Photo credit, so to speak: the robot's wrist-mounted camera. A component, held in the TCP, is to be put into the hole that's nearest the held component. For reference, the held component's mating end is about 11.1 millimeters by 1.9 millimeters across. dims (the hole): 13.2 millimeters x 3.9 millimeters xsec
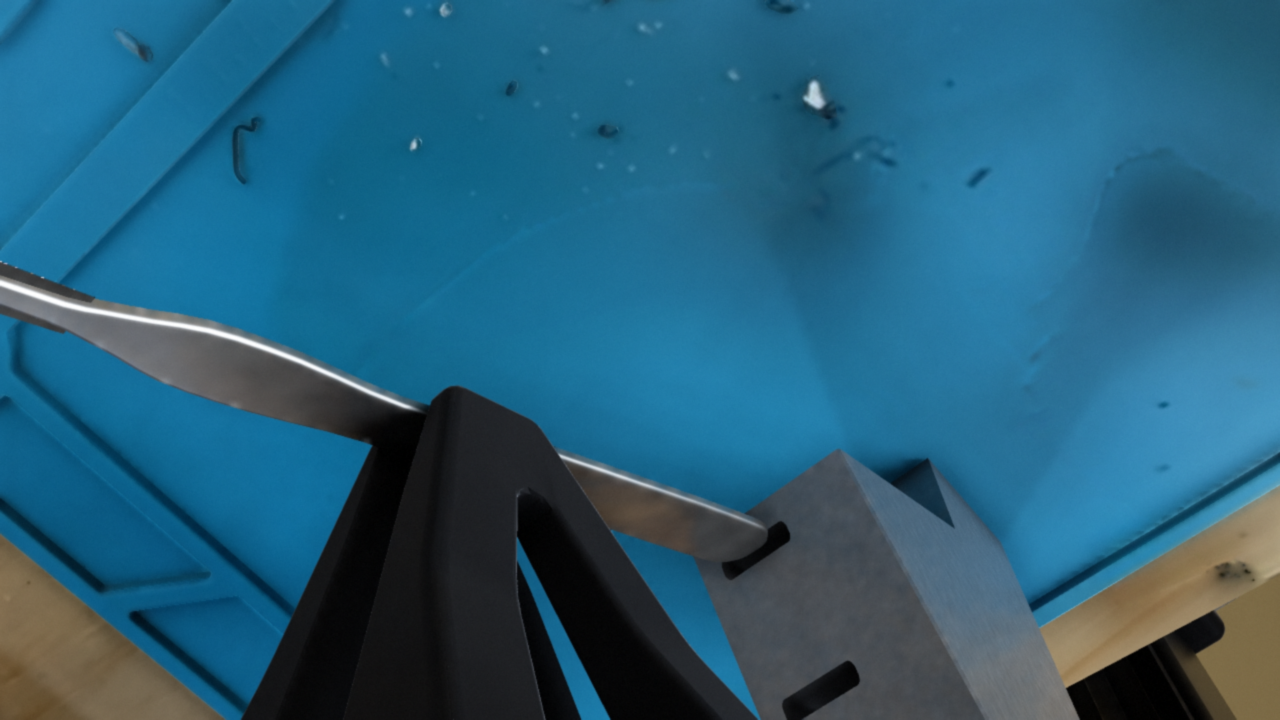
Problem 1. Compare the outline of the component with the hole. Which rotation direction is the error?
Clockwise

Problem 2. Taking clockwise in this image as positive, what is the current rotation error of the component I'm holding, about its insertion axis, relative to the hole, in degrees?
+3°

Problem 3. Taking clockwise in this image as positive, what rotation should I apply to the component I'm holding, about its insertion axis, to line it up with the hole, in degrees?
-3°

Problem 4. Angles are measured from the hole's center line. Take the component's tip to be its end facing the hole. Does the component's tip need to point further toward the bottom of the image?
Yes

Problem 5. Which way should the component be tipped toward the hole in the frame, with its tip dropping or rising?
dropping
